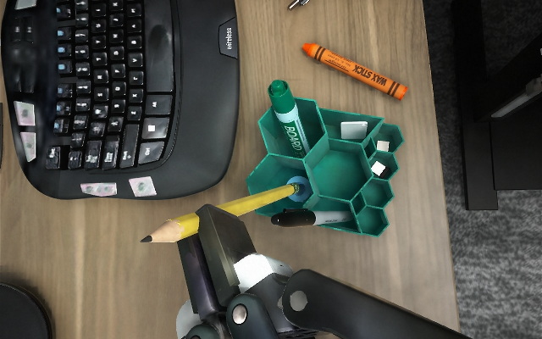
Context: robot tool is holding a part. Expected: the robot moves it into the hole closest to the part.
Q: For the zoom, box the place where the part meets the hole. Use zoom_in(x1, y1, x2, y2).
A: zoom_in(260, 130, 360, 230)
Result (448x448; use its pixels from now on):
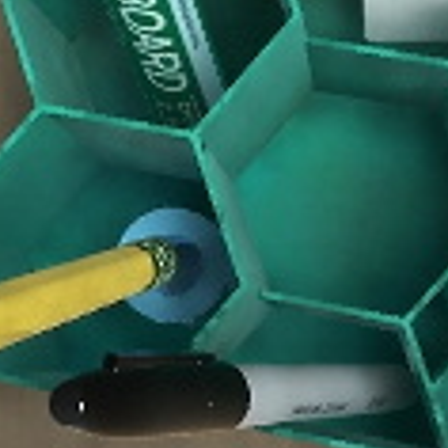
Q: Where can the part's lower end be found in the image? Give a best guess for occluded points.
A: x=154, y=260
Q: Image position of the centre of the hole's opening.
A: x=172, y=264
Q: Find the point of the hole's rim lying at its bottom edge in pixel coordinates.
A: x=172, y=295
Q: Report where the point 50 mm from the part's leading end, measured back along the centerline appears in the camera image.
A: x=62, y=293
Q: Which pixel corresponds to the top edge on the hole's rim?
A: x=171, y=233
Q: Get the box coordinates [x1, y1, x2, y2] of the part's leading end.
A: [130, 235, 179, 285]
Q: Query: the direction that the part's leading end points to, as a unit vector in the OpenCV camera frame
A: [0.30, -0.04, 0.95]
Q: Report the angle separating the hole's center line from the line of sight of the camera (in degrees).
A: 8 degrees
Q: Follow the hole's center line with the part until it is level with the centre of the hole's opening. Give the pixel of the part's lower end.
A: x=209, y=288
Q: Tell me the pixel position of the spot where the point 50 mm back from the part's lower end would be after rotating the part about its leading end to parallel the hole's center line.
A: x=107, y=236
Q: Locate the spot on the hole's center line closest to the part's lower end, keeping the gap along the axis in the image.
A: x=105, y=229
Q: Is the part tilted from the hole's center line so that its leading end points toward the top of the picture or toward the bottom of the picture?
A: Up
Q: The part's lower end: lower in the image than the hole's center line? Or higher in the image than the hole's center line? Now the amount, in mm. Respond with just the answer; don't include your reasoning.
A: Lower, 5.1 mm
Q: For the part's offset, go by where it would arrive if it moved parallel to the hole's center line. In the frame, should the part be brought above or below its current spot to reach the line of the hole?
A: Above
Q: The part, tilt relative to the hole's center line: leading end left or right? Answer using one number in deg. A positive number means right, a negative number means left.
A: 7
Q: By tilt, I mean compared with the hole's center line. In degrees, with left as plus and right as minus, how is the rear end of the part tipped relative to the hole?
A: +7°
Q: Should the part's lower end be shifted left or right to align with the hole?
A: Left
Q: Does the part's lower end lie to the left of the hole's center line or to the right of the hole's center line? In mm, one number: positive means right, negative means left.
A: 7.8
